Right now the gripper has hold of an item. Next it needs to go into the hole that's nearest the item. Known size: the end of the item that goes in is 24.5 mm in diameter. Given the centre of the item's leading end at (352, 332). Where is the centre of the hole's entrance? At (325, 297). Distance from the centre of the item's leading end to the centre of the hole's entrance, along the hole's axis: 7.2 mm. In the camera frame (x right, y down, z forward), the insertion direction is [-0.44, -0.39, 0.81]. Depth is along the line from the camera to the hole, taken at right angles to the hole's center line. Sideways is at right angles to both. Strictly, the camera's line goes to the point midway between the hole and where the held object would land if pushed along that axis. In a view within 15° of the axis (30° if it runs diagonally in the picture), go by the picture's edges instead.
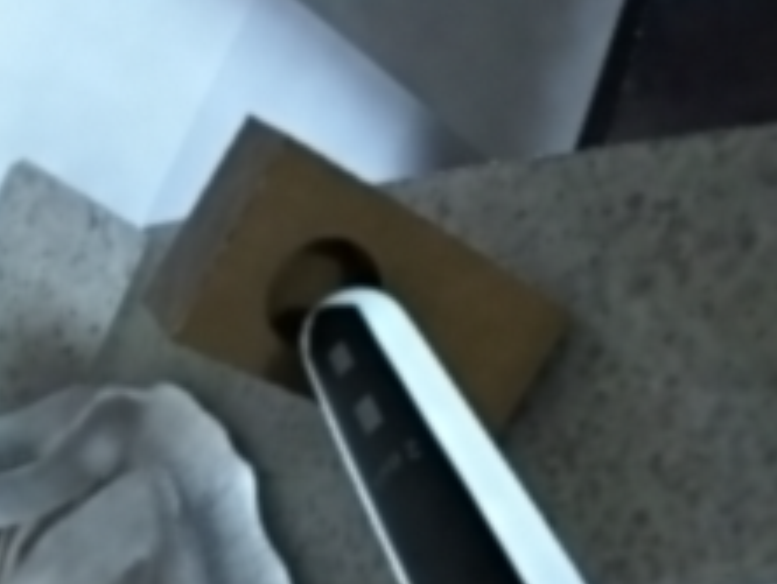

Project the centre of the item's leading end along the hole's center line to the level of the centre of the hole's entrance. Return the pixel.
(338, 319)

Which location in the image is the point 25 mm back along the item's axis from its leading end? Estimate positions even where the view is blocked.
(386, 396)

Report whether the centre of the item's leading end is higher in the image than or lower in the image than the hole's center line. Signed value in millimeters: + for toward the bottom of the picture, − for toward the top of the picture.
1.9

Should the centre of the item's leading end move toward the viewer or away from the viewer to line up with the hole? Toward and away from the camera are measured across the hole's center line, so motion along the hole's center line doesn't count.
Toward

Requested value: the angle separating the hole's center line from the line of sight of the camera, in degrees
33

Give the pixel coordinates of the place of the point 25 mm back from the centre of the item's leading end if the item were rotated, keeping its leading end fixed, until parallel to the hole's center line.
(407, 379)

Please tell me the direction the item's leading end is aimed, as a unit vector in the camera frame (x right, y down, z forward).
[-0.28, -0.52, 0.81]

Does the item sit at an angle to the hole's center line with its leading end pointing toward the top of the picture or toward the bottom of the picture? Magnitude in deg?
12° up

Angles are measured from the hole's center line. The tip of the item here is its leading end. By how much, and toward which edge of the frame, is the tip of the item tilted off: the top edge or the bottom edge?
12° toward the top edge

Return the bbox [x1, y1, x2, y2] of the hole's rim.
[265, 236, 381, 355]

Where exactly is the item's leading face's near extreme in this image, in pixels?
(317, 302)

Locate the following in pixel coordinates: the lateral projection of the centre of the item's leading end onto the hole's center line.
(338, 309)

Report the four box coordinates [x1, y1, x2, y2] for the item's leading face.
[301, 286, 401, 375]
